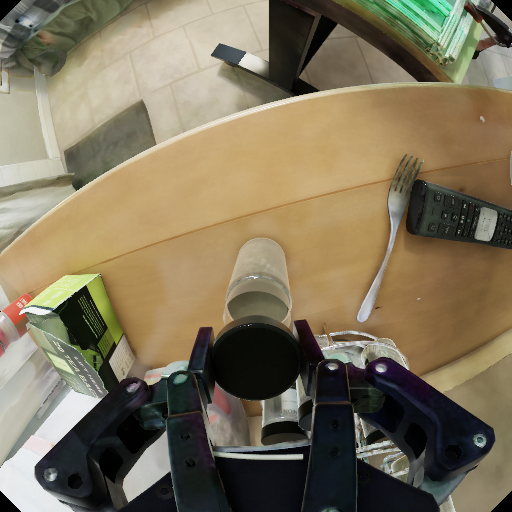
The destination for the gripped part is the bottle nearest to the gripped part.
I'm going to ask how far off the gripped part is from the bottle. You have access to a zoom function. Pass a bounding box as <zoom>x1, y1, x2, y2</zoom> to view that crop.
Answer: <zoom>180, 230, 360, 410</zoom>
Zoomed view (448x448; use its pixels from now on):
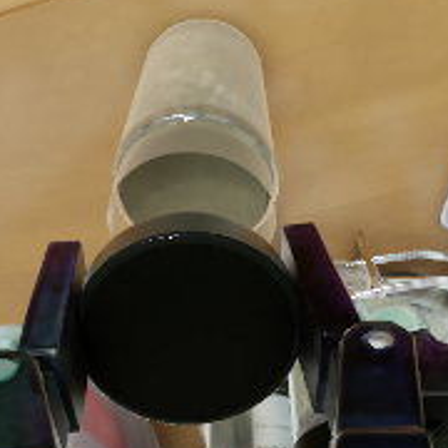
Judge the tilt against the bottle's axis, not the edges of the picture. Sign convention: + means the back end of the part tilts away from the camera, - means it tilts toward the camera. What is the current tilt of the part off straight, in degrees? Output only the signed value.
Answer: -18
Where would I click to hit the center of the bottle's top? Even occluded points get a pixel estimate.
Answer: (193, 195)
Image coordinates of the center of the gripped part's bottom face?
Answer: (187, 310)
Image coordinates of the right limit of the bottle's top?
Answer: (267, 199)
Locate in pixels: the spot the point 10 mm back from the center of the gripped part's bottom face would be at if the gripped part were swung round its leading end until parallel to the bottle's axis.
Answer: (185, 345)
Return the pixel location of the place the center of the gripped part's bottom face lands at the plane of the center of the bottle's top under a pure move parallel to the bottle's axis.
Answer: (194, 216)
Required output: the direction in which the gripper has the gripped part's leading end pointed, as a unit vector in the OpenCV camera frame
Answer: [-0.02, -0.08, 1.00]
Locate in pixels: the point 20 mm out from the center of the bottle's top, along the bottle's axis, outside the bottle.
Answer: (189, 246)
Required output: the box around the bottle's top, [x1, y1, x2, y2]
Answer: [120, 131, 266, 250]
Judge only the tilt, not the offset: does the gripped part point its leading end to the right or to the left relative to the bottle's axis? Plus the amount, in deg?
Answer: left, 3°
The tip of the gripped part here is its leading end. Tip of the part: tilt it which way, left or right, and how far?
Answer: 3° to the right
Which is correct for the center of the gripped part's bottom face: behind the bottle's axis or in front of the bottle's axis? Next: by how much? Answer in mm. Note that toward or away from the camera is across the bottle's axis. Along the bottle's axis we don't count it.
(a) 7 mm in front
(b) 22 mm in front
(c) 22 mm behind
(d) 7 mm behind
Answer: d
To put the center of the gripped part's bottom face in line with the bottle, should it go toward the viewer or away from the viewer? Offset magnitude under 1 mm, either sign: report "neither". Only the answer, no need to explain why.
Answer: toward
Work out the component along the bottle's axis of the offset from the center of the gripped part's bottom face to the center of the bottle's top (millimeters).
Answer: 34 mm
